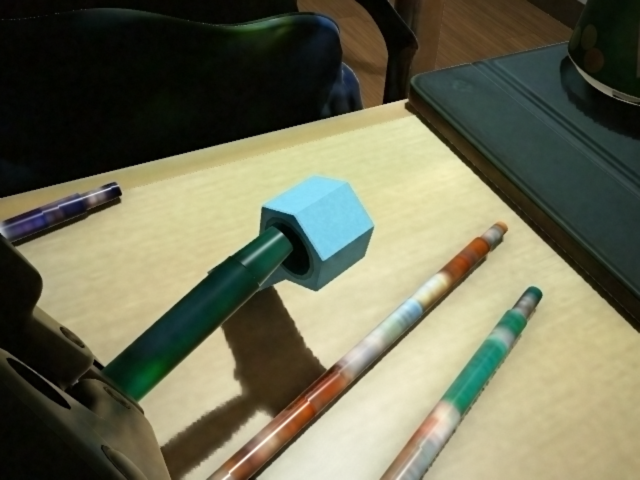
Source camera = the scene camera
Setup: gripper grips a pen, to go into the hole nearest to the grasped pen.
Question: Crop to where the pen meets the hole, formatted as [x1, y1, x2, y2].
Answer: [160, 150, 360, 350]
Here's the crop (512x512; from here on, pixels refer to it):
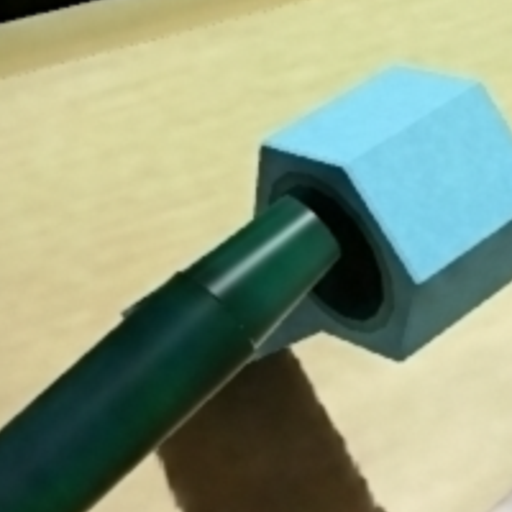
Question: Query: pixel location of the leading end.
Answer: (312, 225)
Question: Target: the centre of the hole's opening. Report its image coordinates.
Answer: (329, 253)
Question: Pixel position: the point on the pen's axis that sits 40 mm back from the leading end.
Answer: (18, 493)
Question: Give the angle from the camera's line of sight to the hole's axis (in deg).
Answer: 61 deg
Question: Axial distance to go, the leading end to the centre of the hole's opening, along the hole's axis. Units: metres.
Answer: 0.0026 m
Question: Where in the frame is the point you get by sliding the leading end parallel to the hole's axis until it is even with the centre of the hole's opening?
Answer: (330, 214)
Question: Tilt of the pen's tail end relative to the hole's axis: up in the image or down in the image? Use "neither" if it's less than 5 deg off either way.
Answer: Down
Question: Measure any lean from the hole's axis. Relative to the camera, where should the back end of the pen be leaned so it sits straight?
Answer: Toward the camera
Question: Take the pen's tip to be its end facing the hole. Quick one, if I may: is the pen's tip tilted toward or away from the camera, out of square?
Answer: Toward
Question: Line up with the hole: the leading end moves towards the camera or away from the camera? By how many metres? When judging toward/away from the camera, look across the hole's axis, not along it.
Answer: Away, 0.0050 m
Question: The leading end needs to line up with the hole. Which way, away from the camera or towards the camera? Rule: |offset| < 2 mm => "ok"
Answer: Away
